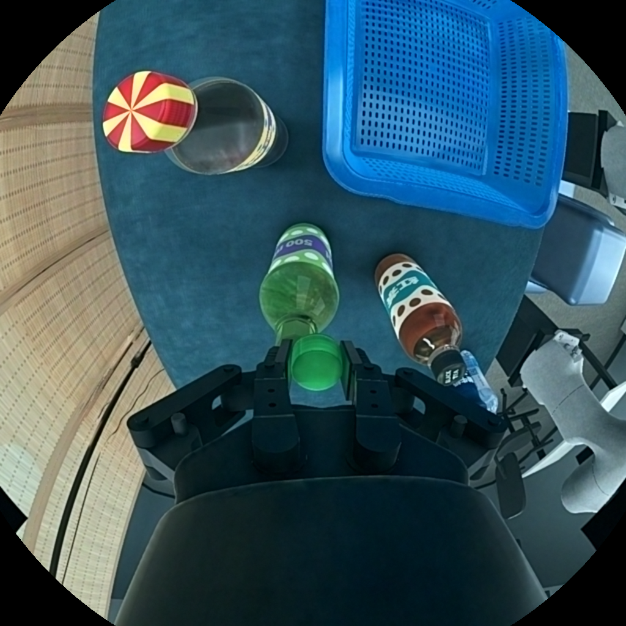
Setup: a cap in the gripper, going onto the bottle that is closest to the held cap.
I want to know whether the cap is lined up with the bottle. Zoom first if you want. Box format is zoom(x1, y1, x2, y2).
zoom(230, 290, 380, 440)
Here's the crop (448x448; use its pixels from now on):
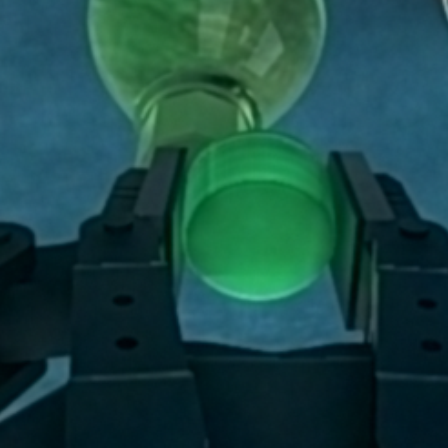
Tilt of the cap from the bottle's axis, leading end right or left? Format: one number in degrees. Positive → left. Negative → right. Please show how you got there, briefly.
Leading end at [258, 193]
10 mm back along its center line: [258, 219]
If it were straight, that would be at [259, 227]
The difference has a component of 0.6 px left
At about 5.04 px/mm, that's 0.6 / 5.04 = 0.1 mm
Its tail end leans asin(0.1 / 10) = 1° that way, so its leading end points right
=> -1
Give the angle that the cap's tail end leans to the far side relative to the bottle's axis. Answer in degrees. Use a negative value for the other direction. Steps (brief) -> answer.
If it were straight, the cap would be seen about 44° from end-on
It's seen about 32° from end-on
Its tail end leans 44 - 32 = 12° to the near side, so its leading end points to the far side
=> -12
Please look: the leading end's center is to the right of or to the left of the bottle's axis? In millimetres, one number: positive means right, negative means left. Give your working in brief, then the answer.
Leading end at [258, 193], bottle at [193, 177]
Gap along the axis ≈ 4.9 mm
Pushed straight on, it lands at [258, 177]
Its miss has a component of 65.3 px right
Scale that way ≈ 4.68 px/mm
Offset = 65.3 / 4.68 = 14.0 mm
=> 14.0
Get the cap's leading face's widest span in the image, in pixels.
146
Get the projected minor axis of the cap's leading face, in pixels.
123
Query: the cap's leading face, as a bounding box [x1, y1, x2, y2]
[185, 128, 331, 252]
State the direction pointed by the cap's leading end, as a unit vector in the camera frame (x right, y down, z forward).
[0.00, -0.38, 0.93]
